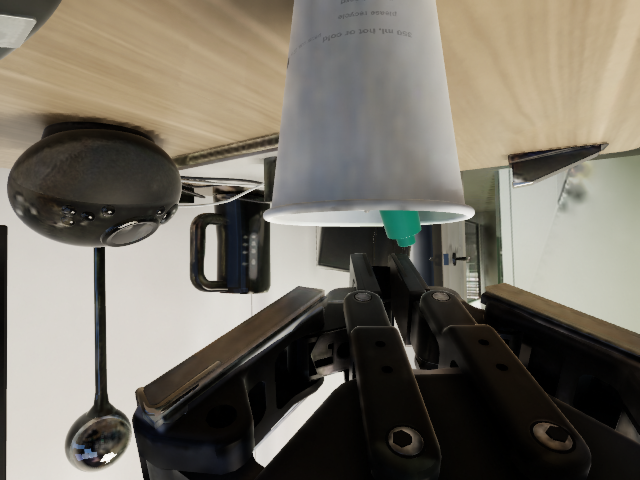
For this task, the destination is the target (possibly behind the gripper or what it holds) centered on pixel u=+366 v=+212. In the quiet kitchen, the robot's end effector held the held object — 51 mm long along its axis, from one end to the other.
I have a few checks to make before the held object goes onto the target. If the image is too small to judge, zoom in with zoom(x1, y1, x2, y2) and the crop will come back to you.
zoom(350, 180, 460, 290)
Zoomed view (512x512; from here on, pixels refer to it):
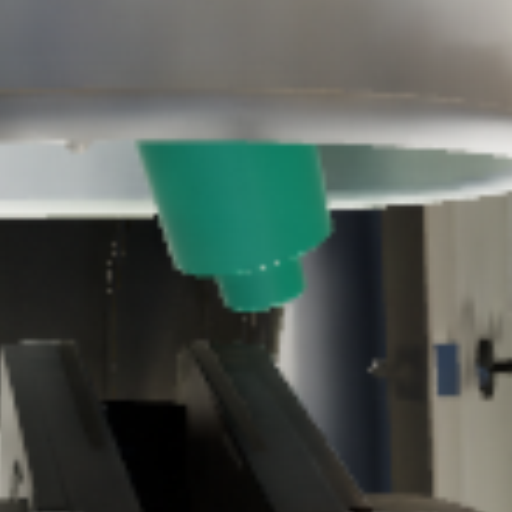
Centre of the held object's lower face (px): [126, 402]
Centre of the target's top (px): [78, 152]
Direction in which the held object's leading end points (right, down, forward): [-0.01, -1.00, 0.03]
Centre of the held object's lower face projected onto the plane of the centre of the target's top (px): [119, 141]

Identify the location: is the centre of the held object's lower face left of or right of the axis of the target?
Right

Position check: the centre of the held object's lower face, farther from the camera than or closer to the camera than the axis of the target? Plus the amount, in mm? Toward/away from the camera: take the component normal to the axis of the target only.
Can't tell exactly from this view: probably between 23.0 mm closer and 2.0 mm closer. I'd look again from closer, or from another side.
